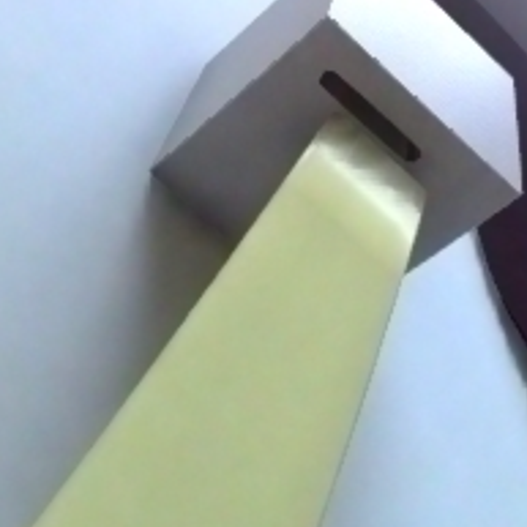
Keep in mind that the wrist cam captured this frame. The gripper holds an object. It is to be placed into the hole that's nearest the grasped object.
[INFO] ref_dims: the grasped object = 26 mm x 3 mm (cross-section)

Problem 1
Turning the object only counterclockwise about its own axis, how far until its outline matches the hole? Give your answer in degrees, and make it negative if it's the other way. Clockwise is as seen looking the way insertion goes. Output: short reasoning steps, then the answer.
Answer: Across its leading end, its midline runs from (331, 113) to (425, 198)
Matched to the hole, that would run from (335, 109) to (421, 201)
So it's rolled about 5° counterclockwise
So: -5

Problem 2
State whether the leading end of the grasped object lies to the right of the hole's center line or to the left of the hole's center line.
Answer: Right

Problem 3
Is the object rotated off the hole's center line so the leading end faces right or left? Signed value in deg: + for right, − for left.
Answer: 6

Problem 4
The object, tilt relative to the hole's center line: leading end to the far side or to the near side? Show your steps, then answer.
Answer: Leading end at (378, 156)
50 mm back along its center line: (324, 269)
If it were straight, that would be at (350, 328)
The difference has a component of 47.7 px to the near side
At about 4.58 px/mm, that's 47.7 / 4.58 = 10.4 mm
Its rear end leans asin(10.4 / 50) = 12° that way, so its leading end points to the far side
So: Far side

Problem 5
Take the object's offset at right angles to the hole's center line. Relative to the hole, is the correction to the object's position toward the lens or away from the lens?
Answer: Toward the lens

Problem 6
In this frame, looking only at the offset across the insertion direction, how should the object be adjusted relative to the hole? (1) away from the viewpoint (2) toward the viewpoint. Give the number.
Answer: 2

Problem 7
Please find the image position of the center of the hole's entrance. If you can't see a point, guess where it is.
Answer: (370, 117)

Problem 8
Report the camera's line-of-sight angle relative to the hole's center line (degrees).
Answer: 32

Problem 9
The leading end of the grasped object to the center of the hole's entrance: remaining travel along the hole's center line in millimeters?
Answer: 4.9 mm

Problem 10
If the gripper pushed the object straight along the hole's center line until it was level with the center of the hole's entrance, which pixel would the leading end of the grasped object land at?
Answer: (381, 143)

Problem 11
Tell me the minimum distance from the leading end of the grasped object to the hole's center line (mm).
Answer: 6.5
